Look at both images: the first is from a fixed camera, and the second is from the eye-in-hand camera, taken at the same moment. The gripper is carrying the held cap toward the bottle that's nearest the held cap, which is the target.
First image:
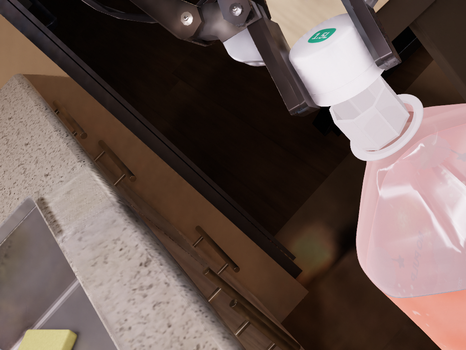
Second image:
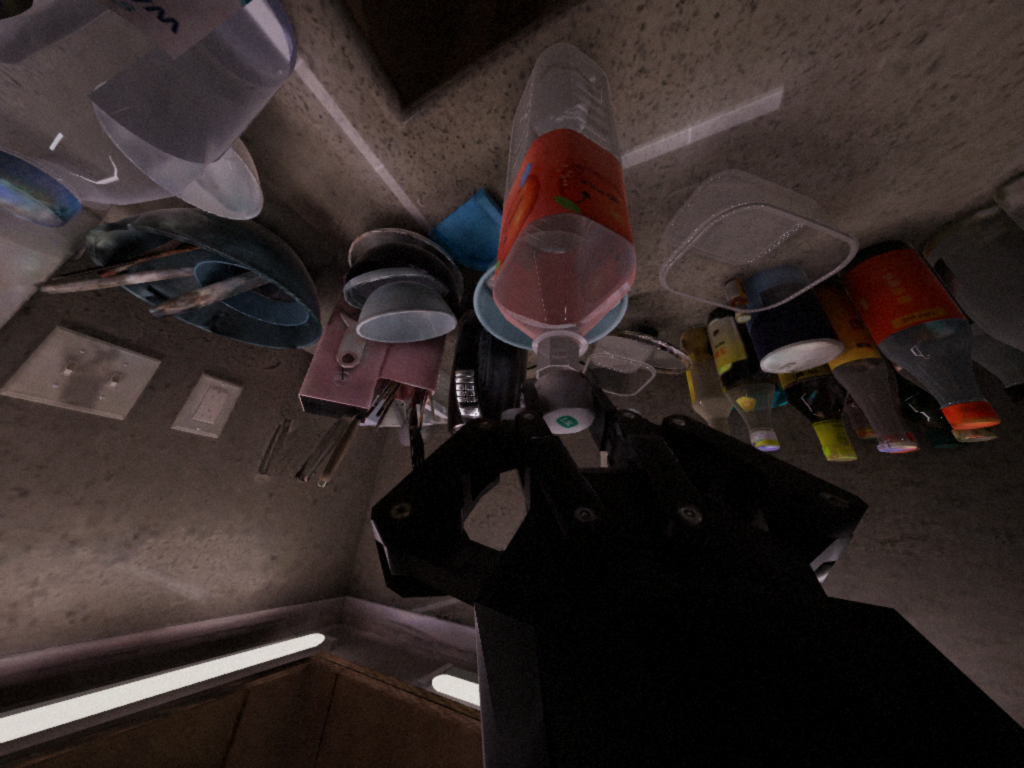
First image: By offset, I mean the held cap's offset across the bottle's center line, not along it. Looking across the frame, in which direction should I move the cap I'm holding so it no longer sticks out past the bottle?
To the left.
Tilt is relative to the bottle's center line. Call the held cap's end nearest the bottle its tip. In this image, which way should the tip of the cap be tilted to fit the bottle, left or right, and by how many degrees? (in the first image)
Right, 8 degrees
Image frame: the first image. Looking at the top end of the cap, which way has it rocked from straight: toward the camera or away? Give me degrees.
Away from the camera, 9°
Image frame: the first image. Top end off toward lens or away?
away
